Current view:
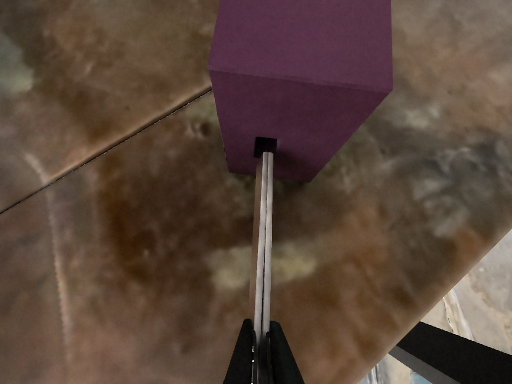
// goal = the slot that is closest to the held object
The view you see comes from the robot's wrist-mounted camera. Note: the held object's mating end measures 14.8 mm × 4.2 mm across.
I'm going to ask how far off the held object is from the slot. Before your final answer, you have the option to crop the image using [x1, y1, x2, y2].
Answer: [150, 70, 350, 270]
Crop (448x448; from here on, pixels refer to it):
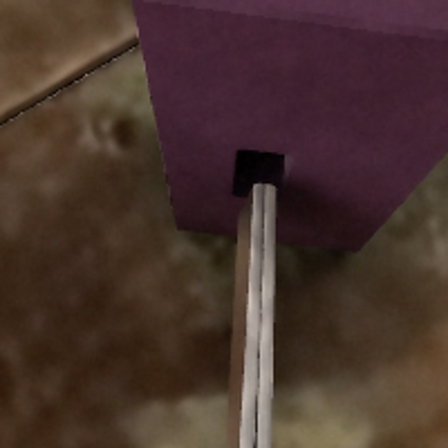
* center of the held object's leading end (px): (256, 199)
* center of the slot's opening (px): (260, 178)
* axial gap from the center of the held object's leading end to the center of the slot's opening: 3.0 mm
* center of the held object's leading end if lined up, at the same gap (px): (258, 194)
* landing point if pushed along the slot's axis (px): (258, 183)

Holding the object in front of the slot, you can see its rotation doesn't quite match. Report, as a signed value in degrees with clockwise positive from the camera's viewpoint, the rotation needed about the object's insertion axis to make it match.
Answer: -8 degrees

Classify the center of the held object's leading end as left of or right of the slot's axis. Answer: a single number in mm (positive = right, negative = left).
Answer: -0.2

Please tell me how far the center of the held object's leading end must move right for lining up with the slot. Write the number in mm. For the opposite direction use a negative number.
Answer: 0.2

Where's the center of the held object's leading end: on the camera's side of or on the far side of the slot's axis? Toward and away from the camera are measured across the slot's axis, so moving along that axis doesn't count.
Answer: far side

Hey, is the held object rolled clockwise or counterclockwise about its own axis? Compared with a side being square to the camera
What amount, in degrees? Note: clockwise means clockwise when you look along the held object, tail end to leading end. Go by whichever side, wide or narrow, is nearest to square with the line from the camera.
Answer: clockwise, 11°

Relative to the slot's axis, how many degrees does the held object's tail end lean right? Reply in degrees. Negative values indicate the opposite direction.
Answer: 4
